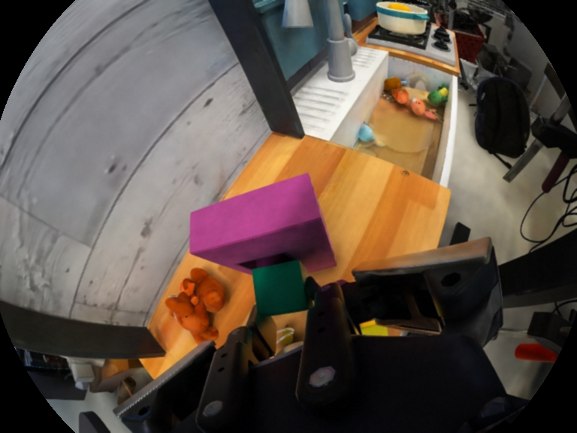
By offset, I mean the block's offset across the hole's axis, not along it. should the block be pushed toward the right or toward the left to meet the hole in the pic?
toward the left
